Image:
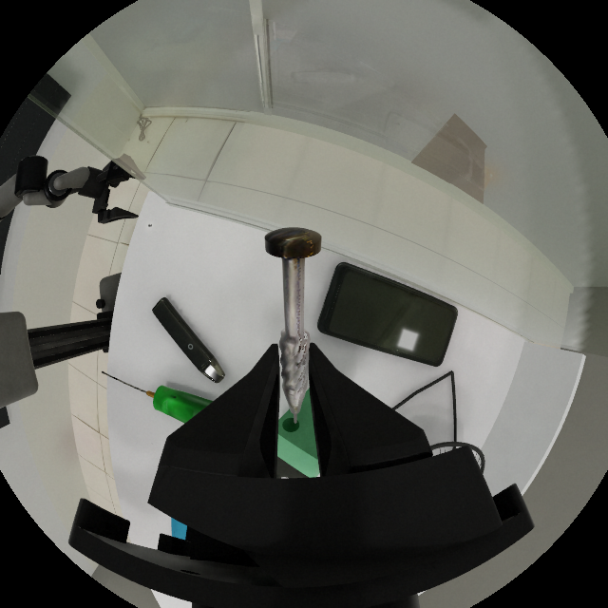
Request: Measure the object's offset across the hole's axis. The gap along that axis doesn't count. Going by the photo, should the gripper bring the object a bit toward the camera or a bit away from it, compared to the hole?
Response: A bit away from the camera, 4.7 mm.
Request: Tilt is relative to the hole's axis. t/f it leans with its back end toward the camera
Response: true
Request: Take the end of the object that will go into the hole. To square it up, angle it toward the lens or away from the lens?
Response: Toward the lens
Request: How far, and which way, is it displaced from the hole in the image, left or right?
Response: 3.4 mm right
